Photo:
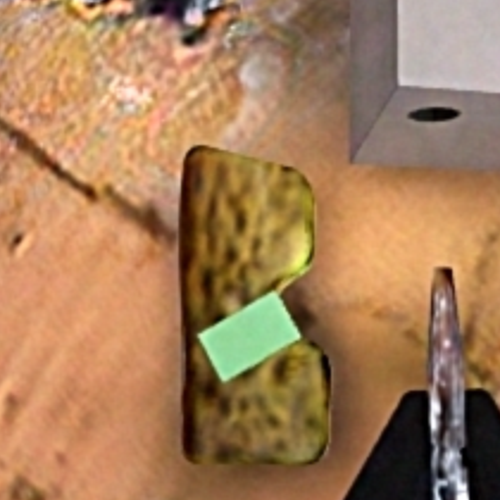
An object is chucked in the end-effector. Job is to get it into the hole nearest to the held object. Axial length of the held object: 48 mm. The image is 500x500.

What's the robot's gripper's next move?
Swing the object's back end 14.0° nearer to the camera, pivoting on its leading end. Move the object 0.5 mm to the left and 2.8 mm further from the camera. Then slide it straight in.
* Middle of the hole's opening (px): [434, 114]
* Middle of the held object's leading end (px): [442, 267]
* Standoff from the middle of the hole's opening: 23.3 mm
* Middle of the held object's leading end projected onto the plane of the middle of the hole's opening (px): [437, 108]
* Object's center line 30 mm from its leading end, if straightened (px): [450, 482]
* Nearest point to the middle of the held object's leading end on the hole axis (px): [438, 269]
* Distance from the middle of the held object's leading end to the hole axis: 2.9 mm
